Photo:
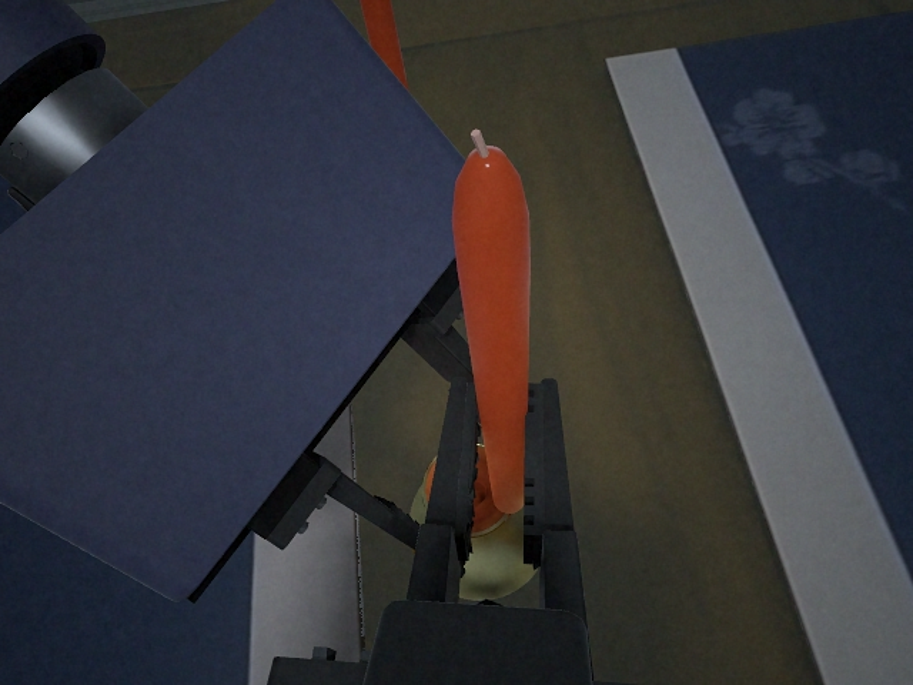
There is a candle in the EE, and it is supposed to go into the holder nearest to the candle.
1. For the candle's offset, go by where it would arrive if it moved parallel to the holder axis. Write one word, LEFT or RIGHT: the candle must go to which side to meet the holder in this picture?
LEFT

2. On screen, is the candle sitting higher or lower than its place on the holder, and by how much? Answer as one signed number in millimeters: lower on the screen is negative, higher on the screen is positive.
-4 mm
